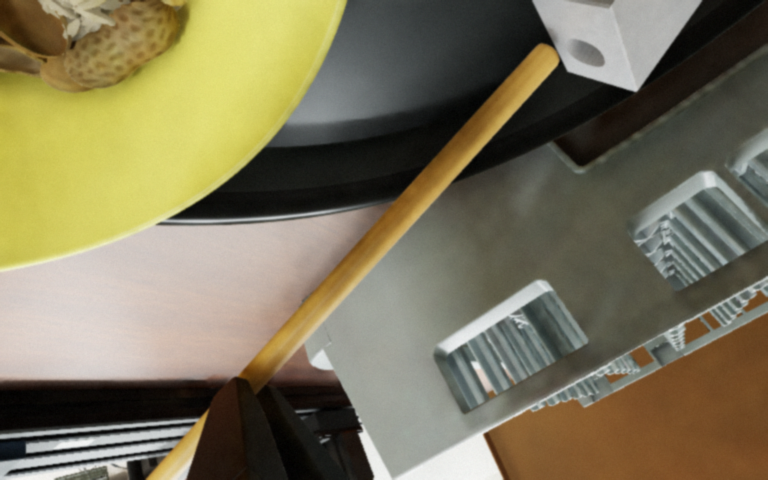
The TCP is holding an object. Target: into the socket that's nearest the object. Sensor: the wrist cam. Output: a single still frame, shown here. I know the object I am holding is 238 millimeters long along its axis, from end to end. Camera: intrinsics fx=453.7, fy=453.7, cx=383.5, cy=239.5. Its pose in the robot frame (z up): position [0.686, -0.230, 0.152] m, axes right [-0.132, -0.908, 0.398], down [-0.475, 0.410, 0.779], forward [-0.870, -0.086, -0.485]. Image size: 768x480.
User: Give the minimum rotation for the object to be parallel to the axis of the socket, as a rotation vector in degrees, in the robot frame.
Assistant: [7, 2, 5]
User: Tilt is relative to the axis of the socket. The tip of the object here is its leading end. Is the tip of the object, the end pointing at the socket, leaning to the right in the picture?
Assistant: Yes
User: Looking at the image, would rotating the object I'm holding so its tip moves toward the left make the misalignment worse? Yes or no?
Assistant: No
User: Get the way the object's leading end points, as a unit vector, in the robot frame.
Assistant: [0.37, -0.90, -0.24]
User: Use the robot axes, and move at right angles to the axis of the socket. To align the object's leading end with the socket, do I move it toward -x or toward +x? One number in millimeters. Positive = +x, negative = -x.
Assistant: 0.0
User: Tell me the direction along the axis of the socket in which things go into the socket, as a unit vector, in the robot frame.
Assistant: [0.43, -0.83, -0.36]
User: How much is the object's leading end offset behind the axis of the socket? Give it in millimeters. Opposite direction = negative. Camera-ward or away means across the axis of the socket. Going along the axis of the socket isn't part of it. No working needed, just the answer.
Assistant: 2.5
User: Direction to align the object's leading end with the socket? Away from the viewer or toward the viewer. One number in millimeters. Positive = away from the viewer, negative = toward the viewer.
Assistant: -2.5
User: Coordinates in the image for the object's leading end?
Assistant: (550, 51)
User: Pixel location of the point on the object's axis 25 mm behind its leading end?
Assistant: (482, 126)
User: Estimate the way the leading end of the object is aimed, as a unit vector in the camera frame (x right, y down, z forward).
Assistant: [0.67, -0.73, -0.12]
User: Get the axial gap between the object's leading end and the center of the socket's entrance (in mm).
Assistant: 2.8
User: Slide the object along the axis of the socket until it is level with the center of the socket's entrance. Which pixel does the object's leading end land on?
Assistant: (557, 41)
